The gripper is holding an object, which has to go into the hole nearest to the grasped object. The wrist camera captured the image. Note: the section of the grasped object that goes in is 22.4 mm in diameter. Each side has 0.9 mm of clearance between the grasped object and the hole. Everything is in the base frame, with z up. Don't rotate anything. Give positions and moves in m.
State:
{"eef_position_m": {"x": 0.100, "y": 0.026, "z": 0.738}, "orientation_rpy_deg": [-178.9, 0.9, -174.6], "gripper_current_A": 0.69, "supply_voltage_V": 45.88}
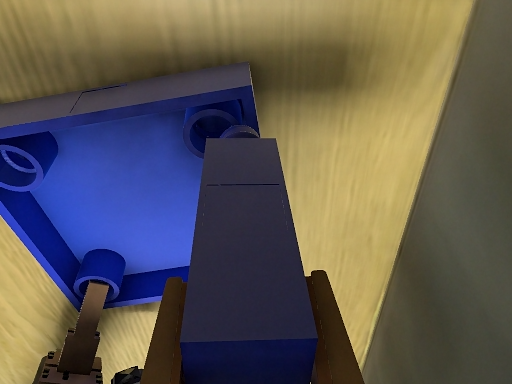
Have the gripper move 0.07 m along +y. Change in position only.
{"x": 0.000, "y": 0.070, "z": 0.000}
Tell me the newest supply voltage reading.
45.88 V
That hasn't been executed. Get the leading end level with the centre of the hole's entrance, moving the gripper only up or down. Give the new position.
{"x": 0.100, "y": 0.026, "z": 0.725}
